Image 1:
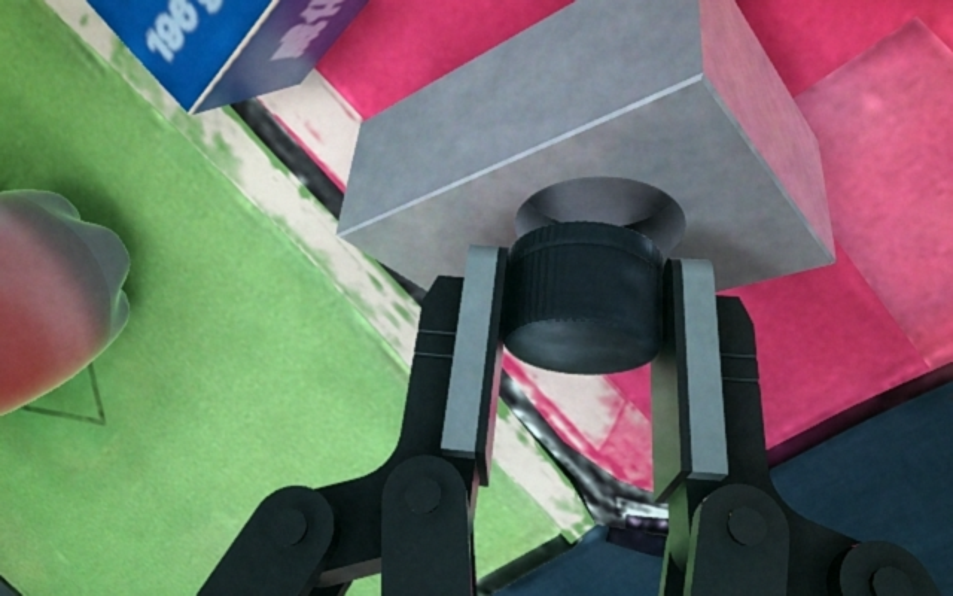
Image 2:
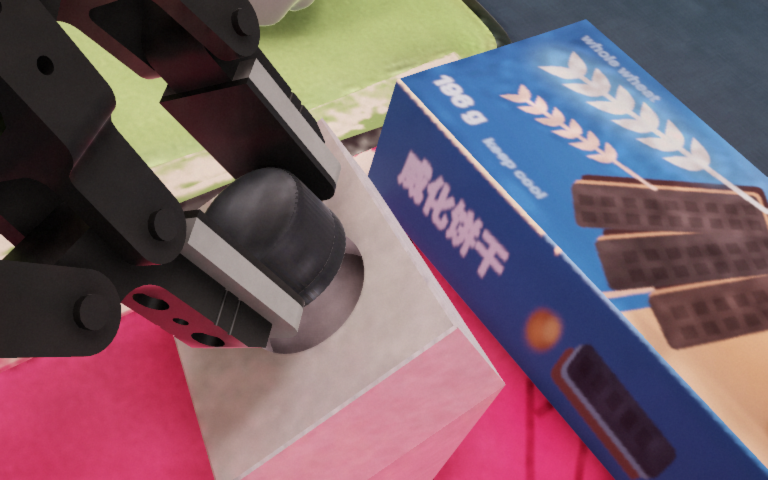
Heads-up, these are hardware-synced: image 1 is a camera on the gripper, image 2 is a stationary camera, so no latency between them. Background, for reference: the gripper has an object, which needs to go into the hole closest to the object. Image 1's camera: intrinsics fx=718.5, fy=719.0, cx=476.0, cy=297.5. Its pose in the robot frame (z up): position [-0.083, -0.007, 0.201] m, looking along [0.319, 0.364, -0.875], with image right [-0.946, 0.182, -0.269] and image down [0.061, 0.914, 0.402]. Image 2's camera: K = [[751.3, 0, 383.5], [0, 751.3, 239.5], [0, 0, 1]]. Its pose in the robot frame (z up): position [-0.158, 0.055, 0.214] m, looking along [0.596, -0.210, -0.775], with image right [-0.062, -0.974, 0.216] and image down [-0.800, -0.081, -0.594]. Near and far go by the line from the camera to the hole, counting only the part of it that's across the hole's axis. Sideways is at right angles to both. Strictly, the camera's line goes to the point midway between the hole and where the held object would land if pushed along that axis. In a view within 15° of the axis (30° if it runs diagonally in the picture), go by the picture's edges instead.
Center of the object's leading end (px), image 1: [584, 259]
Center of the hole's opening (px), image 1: [598, 228]
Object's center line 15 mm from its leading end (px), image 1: [581, 334]
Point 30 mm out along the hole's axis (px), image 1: [595, 374]
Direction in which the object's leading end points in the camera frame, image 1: [0.10, -0.90, 0.42]
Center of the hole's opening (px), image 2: [301, 289]
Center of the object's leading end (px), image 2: [293, 262]
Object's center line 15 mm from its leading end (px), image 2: [252, 226]
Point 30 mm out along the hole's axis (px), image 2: [225, 220]
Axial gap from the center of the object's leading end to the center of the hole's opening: 8.1 mm
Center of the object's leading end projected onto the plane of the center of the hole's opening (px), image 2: [311, 279]
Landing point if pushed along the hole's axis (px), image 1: [586, 222]
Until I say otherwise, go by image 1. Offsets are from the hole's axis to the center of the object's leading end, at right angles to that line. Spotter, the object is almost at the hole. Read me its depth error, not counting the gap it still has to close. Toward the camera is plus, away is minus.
+2.2 mm
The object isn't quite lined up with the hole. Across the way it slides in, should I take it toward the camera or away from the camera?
away
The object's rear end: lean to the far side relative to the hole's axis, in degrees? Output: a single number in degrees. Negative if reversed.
3
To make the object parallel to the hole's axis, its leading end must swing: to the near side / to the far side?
Far side
